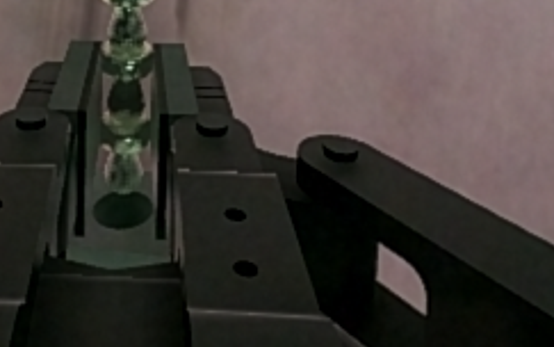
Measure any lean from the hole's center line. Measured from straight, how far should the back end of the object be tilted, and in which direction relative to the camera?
4°, away from the camera
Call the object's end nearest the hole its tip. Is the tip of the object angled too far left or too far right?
Too far left
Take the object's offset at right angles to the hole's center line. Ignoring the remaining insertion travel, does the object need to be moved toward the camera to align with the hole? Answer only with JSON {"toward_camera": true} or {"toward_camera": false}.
{"toward_camera": true}
